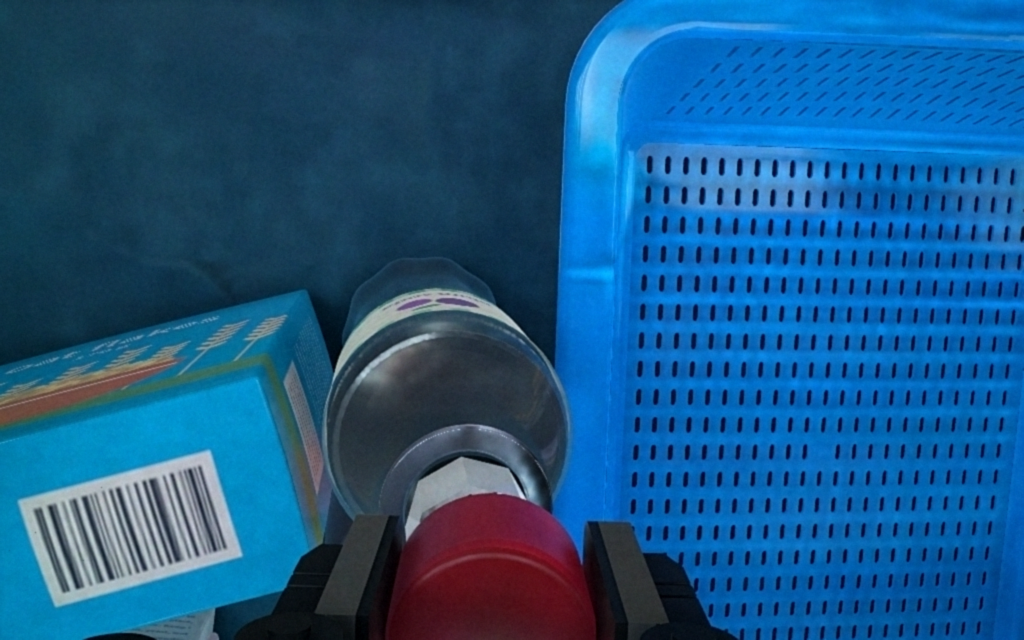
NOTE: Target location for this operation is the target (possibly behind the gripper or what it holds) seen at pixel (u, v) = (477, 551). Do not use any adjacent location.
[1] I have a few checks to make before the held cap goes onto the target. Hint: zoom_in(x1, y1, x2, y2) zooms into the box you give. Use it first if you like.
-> zoom_in(340, 350, 630, 640)
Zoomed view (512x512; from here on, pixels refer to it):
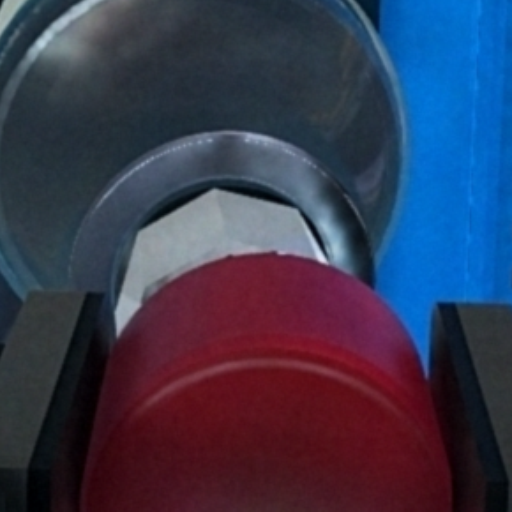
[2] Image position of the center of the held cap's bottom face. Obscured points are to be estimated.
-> (264, 410)
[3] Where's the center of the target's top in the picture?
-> (242, 356)
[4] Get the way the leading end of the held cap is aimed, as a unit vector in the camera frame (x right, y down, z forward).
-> [-0.03, -0.16, 0.99]
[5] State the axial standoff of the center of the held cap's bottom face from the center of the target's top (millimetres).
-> 17
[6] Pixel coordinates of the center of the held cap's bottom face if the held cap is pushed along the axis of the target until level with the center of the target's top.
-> (245, 337)
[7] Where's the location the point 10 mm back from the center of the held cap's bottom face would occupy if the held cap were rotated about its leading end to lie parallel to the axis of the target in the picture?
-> (277, 460)
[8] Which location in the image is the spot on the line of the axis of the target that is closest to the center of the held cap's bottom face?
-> (260, 431)
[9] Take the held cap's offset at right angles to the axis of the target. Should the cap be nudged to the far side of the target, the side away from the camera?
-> Yes
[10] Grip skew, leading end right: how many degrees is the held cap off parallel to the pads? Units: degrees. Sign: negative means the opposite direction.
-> -1
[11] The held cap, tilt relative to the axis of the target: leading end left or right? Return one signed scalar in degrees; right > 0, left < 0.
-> 5
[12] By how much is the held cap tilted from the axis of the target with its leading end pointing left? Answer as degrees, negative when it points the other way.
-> -5
